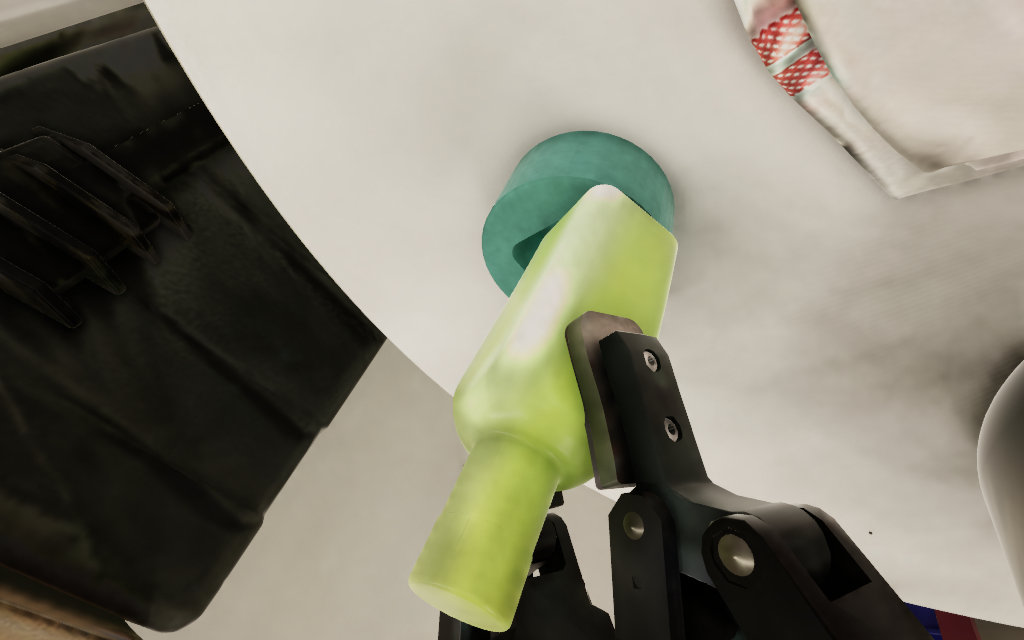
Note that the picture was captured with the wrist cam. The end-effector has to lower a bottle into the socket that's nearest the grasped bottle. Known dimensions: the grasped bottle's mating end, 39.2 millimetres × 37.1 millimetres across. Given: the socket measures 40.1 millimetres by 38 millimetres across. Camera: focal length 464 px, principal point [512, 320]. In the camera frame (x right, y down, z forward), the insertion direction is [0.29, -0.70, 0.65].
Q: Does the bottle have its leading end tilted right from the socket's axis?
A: Yes
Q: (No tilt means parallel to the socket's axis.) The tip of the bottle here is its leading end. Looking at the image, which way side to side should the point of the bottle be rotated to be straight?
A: Left
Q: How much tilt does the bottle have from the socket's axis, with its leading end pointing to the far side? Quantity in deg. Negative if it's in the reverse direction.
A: 2
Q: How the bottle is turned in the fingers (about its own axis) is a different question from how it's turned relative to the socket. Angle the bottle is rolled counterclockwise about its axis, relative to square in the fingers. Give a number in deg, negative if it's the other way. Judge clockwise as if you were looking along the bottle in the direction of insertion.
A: 4
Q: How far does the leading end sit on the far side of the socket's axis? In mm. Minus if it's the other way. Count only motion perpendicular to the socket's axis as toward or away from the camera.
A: -22.6
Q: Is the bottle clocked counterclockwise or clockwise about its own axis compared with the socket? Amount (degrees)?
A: 16° counterclockwise
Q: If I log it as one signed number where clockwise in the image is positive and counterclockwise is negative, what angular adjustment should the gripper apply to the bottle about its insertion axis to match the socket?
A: 16°
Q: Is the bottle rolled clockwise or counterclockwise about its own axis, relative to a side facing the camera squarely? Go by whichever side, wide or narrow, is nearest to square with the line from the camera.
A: Clockwise
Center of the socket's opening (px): [570, 263]
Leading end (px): [606, 245]
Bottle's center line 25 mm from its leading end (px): [589, 289]
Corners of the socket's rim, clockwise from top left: [505, 250], [582, 206], [638, 277], [560, 309]
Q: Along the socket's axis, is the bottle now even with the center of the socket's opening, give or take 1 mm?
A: No
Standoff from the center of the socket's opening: 12.1 mm
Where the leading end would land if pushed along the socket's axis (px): [611, 225]
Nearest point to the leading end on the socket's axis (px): [563, 282]
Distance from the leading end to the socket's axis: 25.2 mm
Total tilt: 4°
